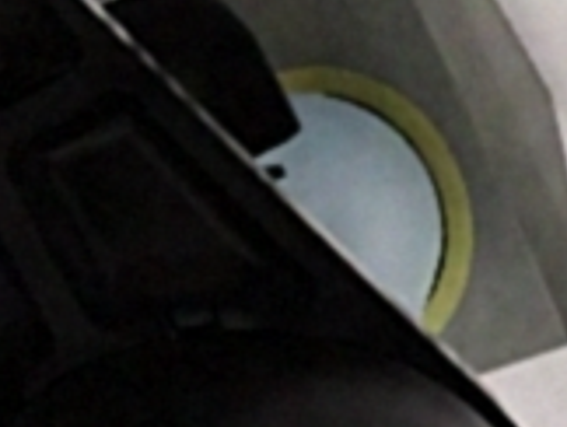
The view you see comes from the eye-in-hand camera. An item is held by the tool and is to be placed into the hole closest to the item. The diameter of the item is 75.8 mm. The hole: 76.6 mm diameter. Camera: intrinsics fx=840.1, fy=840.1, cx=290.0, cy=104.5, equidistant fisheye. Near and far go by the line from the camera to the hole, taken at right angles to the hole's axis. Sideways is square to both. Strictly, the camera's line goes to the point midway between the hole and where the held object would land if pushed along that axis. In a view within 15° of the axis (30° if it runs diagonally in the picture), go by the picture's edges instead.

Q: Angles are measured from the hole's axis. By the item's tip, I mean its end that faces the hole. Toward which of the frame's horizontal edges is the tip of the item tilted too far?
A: Toward the top edge
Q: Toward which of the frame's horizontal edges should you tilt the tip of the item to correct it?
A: Toward the bottom edge
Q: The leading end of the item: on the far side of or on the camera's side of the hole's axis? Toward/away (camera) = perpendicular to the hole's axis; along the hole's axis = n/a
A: Camera's side
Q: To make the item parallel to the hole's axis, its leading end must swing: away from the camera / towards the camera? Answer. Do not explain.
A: Towards
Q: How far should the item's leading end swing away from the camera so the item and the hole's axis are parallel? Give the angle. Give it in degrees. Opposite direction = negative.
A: -19
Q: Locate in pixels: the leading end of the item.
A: (296, 234)
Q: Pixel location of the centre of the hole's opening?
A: (319, 226)
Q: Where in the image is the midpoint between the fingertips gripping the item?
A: (259, 316)
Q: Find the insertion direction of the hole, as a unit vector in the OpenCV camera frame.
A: [0.51, -0.08, 0.85]
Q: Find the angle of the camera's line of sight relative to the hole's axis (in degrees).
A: 32
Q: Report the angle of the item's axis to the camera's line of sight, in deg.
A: 19
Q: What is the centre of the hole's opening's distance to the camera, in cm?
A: 23.8 cm
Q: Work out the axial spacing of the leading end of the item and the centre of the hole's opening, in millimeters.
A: 18
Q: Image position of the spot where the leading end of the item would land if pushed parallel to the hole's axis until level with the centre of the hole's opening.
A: (329, 220)
